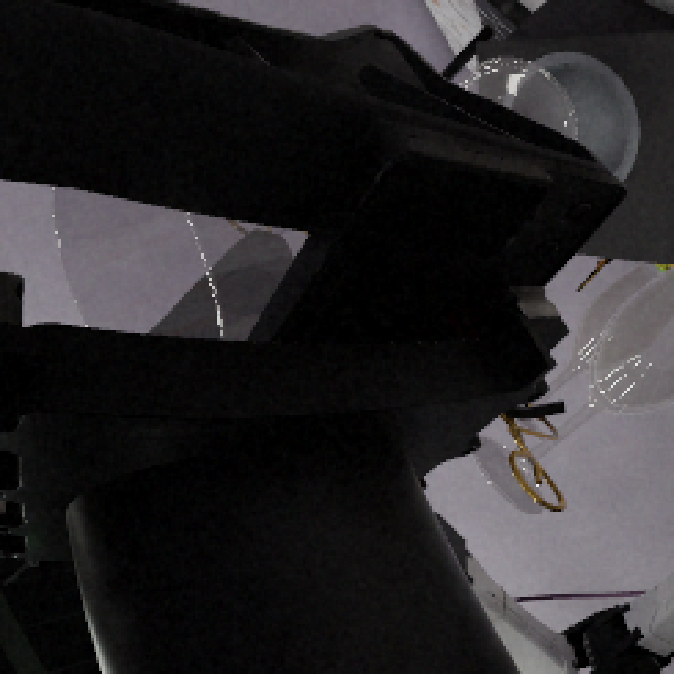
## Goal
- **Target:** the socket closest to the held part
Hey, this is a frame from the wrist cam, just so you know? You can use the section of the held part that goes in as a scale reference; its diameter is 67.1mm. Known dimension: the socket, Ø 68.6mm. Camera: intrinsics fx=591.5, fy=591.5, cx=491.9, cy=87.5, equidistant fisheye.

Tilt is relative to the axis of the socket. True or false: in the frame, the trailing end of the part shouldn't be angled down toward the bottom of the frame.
True

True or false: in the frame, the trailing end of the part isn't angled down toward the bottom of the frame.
False

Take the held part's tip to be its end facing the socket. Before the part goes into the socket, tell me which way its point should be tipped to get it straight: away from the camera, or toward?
Toward

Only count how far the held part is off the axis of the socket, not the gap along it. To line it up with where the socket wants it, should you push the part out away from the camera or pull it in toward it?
Pull in

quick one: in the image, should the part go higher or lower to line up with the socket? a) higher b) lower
b

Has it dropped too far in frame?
No

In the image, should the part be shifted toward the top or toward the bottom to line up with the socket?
Toward the bottom
